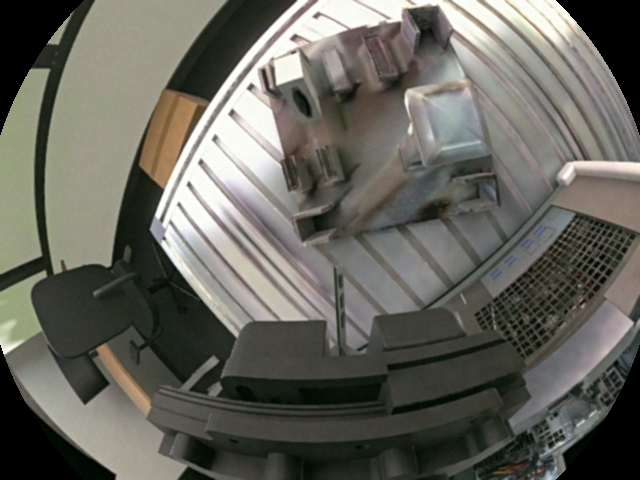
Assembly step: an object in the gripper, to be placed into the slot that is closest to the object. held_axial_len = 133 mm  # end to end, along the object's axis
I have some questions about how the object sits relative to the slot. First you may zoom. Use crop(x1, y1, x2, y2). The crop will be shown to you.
crop(160, 40, 550, 430)
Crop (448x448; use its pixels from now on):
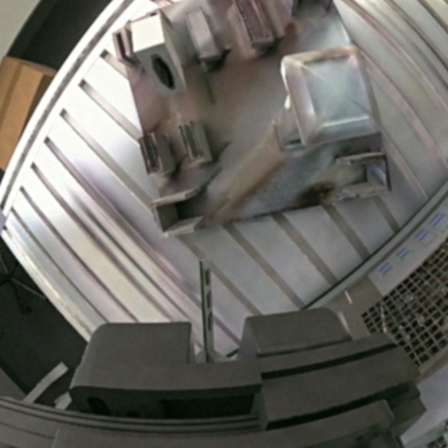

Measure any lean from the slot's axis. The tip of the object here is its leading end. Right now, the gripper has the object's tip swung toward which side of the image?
Right

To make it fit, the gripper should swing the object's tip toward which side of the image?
Left

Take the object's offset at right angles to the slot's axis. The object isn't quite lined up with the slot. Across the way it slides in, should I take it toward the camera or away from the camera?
toward

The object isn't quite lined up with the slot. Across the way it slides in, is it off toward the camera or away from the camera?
away

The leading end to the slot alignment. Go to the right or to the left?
left

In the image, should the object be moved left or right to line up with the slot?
Left

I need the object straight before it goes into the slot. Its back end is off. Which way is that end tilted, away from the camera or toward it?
Away from the camera.

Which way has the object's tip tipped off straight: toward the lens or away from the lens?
Toward the lens, by 3°.
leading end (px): (204, 259)
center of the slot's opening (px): (164, 73)
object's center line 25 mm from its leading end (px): (207, 299)
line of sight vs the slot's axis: 50°
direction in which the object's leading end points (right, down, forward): [-0.06, -1.00, 0.05]
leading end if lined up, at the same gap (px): (194, 261)
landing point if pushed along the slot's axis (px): (173, 78)
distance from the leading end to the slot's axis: 9.8 mm
